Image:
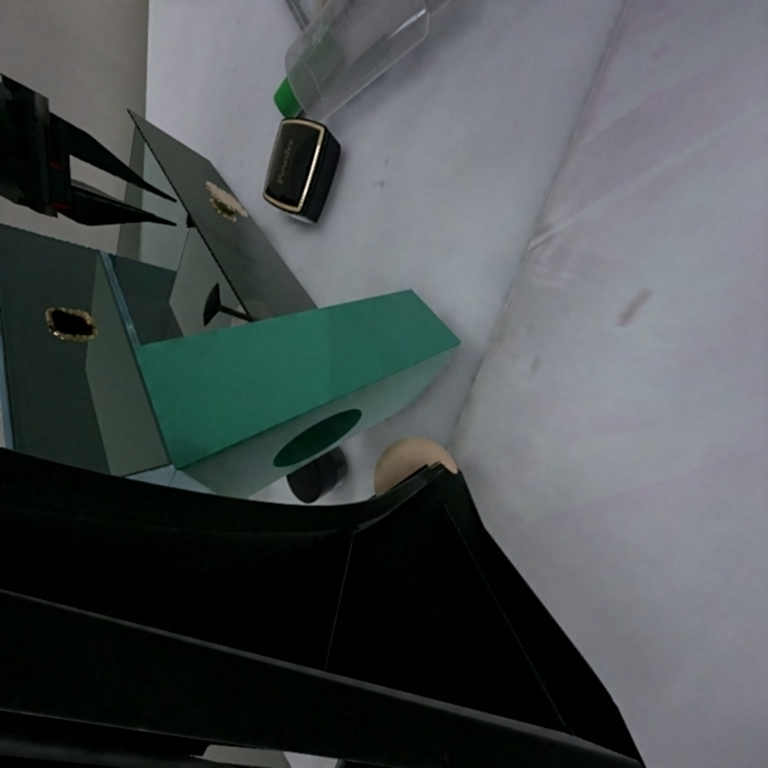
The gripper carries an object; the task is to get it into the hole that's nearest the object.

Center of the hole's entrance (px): (321, 438)
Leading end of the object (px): (392, 443)
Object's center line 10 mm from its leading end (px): (403, 461)
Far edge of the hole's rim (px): (331, 445)
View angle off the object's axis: 85 degrees
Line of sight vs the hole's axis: 74 degrees
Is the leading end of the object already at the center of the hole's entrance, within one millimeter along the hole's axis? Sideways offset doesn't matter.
No
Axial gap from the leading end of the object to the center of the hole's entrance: 19.8 mm
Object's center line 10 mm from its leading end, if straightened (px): (404, 461)
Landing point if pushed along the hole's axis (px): (370, 412)
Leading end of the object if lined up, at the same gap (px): (343, 476)
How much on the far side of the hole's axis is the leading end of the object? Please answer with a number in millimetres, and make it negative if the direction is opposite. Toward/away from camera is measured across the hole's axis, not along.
9.7
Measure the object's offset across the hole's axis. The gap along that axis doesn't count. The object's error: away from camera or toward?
Away from the camera.
